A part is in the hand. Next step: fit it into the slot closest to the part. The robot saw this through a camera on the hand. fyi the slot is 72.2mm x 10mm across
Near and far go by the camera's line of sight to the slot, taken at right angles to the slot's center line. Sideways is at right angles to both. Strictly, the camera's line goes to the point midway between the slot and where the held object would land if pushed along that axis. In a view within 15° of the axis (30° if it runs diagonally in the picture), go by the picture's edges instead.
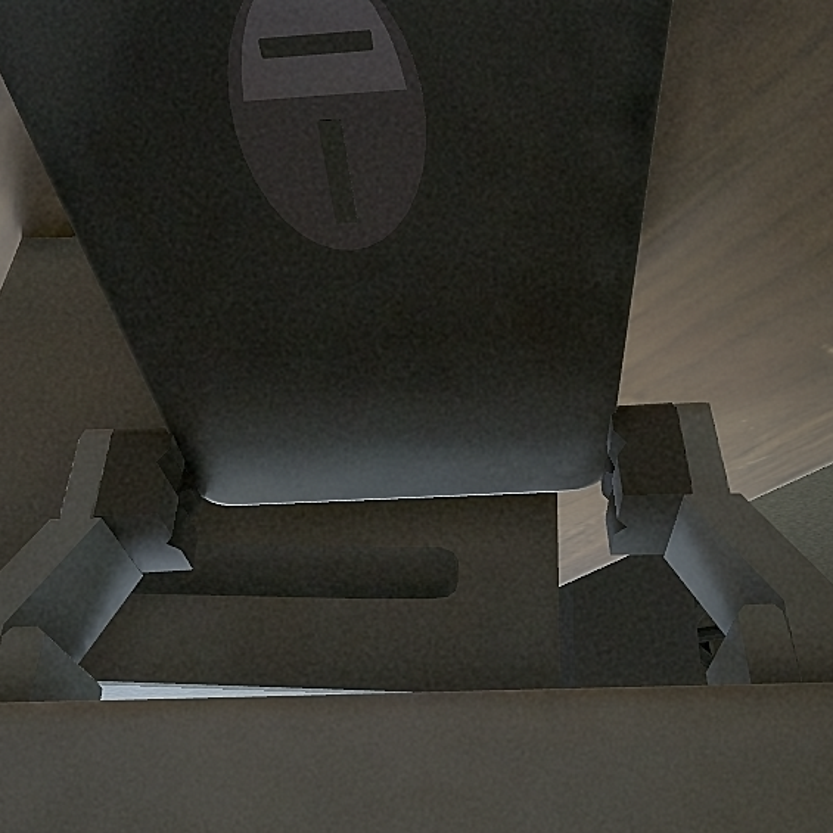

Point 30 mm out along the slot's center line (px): (202, 482)
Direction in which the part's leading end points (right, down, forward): [0.09, 0.60, 0.80]
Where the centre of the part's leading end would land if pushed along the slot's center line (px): (409, 526)
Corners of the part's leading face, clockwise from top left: (218, 491), (590, 474), (593, 494), (215, 510)
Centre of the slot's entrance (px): (253, 569)
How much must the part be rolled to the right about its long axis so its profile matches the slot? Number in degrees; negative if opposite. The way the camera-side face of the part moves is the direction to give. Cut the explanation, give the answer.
-4
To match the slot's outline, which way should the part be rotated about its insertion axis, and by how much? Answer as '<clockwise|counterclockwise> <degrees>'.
clockwise 4
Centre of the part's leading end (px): (401, 492)
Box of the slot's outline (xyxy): [57, 542, 458, 599]
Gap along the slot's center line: 12.0 mm
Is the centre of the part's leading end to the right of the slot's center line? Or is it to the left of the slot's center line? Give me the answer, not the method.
Right
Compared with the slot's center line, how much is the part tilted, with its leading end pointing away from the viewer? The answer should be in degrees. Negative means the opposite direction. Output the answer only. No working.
-5
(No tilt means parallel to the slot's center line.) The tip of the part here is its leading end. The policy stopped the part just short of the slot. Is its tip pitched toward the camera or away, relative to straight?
Its tip is pitched toward the camera.
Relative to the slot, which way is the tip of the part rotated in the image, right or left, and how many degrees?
Left, 3 degrees
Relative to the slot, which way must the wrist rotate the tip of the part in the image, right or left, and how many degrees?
Right, 3 degrees
